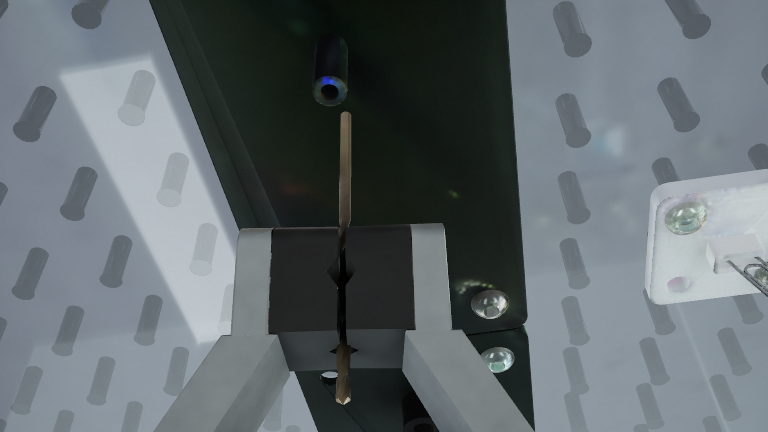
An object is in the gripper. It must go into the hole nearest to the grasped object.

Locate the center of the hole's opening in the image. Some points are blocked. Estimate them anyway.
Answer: x=329, y=92
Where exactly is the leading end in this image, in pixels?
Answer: x=345, y=114
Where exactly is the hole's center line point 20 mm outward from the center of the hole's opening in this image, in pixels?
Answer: x=326, y=155
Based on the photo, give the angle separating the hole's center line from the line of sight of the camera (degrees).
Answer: 33
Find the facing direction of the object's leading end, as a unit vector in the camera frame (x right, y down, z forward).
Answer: [-0.03, -0.72, 0.69]
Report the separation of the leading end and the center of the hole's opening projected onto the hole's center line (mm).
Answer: 7.2
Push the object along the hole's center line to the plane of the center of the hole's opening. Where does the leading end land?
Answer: x=346, y=93
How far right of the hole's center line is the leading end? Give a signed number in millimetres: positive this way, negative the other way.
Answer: 3.2
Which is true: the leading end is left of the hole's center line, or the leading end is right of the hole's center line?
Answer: right
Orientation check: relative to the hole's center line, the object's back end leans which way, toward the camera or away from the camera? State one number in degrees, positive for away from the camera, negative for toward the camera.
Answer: 4
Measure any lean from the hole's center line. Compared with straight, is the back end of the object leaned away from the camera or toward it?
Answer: Away from the camera
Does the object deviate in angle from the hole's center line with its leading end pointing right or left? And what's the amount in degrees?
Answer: 0 degrees
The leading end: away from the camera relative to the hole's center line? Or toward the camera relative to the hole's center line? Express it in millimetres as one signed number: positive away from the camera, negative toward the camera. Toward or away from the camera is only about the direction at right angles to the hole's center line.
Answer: 0.2
